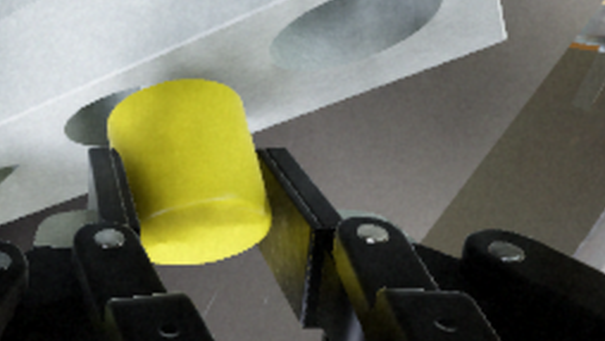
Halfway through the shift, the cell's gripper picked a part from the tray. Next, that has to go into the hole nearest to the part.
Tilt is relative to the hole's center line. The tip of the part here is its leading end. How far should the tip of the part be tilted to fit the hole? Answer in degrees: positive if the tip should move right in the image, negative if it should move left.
-3°

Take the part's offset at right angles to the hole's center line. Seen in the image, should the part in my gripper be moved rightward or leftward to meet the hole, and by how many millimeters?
Leftward, 8.5 mm

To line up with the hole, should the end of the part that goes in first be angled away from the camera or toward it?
toward

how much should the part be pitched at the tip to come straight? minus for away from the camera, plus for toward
+11°

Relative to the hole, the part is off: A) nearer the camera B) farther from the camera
A

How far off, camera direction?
3.8 mm too close to the camera.

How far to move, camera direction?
3.8 mm away from the camera.
